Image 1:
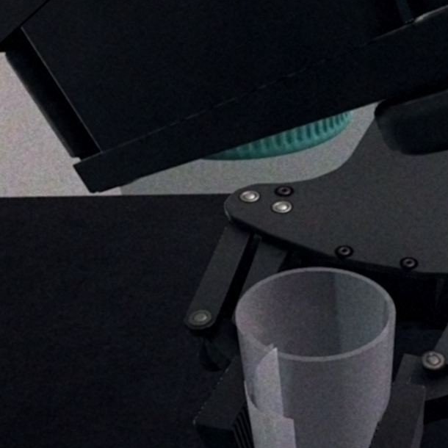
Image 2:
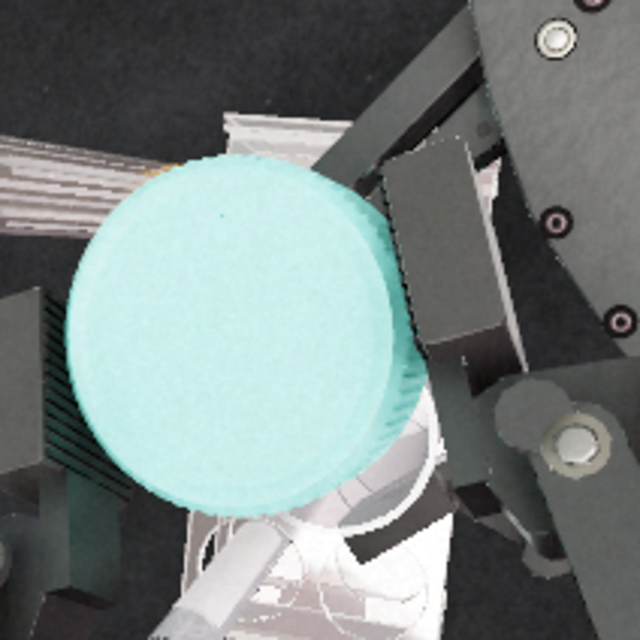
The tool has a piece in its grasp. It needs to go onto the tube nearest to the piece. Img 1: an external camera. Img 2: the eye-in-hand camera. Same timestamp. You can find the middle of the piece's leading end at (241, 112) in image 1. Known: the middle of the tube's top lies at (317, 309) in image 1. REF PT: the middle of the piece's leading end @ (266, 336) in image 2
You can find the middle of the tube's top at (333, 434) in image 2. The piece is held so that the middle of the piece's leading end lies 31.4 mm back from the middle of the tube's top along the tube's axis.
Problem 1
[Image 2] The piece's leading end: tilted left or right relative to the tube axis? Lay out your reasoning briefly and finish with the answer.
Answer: Leading end at (266, 336)
10 mm back along its center line: (236, 337)
If it were straight, that would be at (244, 338)
The difference has a component of 7.9 px left
At about 10.41 px/mm, that's 7.9 / 10.41 = 0.8 mm
Its rear end leans asin(0.8 / 10) = 5° that way, so its leading end points right
=> Right
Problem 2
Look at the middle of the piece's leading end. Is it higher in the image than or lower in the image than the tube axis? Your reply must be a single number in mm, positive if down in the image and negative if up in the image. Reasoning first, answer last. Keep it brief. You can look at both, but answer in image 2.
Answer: Leading end at (266, 336), tube at (333, 434)
Gap along the axis ≈ 31.4 mm
Pushed straight on, it lands at (314, 332)
Its miss has a component of 102.1 px up in the image
Scale that way ≈ 7.32 px/mm
Offset = 102.1 / 7.32 = 13.9 mm
=> -13.9
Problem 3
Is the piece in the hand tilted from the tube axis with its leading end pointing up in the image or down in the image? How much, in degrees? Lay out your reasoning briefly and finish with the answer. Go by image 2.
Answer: Leading end at (266, 336)
10 mm back along its center line: (236, 337)
If it were straight, that would be at (244, 338)
The difference has a component of 0.8 px up in the image
At about 10.7 px/mm, that's 0.8 / 10.7 = 0.1 mm
Its rear end leans asin(0.1 / 10) = 1° that way, so its leading end points down in the image
=> Down, 1 deg
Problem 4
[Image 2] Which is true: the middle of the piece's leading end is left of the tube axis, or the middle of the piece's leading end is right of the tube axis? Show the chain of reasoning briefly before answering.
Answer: Leading end at (266, 336), tube at (333, 434)
Gap along the axis ≈ 31.4 mm
Pushed straight on, it lands at (314, 332)
Its miss has a component of 19.7 px left
Scale that way ≈ 7.27 px/mm
Offset = 19.7 / 7.27 = 2.7 mm
=> Left
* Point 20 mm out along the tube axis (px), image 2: (309, 455)
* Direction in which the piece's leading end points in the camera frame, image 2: [0.27, -0.04, 0.96]
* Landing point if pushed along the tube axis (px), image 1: (260, 280)
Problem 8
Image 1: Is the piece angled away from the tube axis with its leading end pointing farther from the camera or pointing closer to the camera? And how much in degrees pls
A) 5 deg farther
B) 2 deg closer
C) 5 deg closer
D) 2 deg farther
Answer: D
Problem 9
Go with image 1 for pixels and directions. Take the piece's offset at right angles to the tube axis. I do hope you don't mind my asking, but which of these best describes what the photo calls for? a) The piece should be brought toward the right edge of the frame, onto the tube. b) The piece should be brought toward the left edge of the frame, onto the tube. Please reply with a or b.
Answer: a
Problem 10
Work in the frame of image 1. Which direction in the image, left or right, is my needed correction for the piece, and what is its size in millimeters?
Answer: Right, 9.8 mm
